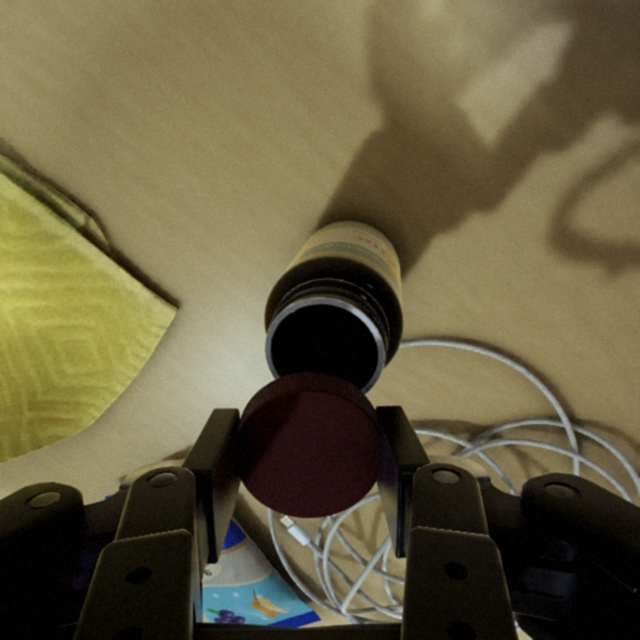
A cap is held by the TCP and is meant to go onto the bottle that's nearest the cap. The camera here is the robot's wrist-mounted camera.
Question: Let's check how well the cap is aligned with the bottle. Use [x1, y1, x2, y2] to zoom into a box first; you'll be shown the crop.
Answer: [150, 130, 520, 500]
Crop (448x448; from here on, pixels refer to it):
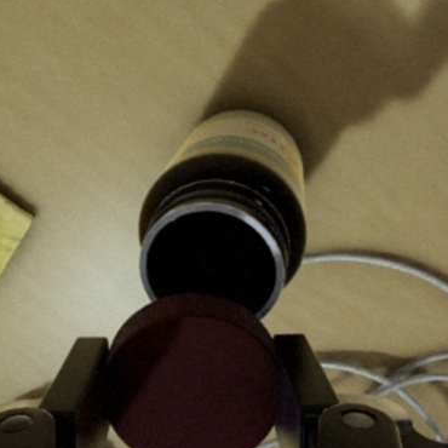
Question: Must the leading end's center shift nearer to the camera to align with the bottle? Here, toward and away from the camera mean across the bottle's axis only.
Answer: yes
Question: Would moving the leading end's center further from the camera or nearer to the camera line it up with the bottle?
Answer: nearer
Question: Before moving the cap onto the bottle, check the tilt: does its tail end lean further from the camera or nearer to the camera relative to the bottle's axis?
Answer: nearer
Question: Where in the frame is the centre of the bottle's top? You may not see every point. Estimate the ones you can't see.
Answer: [210, 272]
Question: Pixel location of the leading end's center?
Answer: [193, 370]
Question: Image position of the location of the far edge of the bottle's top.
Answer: [193, 332]
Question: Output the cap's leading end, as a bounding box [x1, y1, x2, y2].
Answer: [106, 292, 278, 441]
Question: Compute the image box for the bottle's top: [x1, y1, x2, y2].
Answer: [139, 203, 284, 335]
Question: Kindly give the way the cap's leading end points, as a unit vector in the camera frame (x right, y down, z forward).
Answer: [-0.01, -0.32, 0.95]
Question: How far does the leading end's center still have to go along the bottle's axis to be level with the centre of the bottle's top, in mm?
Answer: 10 mm
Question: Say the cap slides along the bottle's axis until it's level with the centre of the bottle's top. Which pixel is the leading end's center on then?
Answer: [199, 348]
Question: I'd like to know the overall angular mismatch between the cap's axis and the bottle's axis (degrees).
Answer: 10
